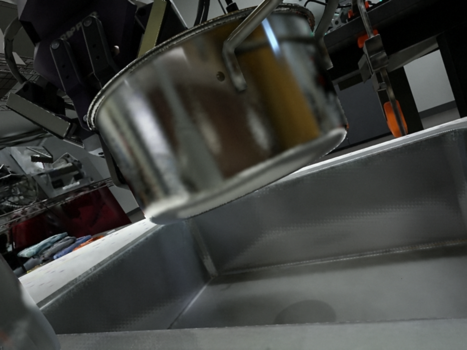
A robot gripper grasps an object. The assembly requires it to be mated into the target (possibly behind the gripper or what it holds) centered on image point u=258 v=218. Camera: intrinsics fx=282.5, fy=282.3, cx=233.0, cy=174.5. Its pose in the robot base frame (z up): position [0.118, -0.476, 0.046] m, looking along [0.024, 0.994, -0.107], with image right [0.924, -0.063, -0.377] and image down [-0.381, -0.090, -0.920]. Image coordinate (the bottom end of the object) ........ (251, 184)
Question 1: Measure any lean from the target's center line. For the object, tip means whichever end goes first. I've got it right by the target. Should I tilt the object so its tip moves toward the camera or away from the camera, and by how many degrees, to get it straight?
Tip away from the camera, 5°

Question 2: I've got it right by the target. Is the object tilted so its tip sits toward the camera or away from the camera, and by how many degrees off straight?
Tip toward the camera, 5°

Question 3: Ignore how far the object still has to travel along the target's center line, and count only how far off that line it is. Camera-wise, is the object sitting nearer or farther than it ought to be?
farther

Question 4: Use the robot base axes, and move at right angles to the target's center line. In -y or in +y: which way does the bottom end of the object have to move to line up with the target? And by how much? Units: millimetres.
-y, 10.1 mm

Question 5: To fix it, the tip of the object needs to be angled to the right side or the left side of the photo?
It needs to be angled to the left side.

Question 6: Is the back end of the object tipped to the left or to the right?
left

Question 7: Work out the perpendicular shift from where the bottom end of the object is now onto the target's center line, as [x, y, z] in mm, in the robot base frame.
[-3.9, -10.1, 0.0]

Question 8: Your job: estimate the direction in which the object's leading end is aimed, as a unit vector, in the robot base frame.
[0.05, -0.09, -0.99]

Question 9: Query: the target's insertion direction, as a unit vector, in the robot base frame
[0.00, 0.00, -1.00]

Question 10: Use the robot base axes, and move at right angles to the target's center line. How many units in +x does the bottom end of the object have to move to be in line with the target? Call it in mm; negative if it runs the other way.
-3.9

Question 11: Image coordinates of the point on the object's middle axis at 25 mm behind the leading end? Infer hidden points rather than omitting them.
(232, 144)

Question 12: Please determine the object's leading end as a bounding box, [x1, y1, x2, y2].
[166, 145, 341, 227]

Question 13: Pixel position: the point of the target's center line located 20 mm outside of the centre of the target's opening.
(244, 184)

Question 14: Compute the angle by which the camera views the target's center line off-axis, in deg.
74 deg

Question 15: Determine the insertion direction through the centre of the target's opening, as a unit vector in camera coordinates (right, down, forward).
[0.38, 0.92, 0.11]

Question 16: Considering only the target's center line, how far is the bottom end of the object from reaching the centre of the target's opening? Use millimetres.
17.1 mm

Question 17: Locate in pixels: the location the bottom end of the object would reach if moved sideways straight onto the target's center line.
(246, 189)

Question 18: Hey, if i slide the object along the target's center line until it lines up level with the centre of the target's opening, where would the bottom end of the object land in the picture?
(262, 212)

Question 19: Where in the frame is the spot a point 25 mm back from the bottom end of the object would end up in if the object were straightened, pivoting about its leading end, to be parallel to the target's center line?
(234, 143)
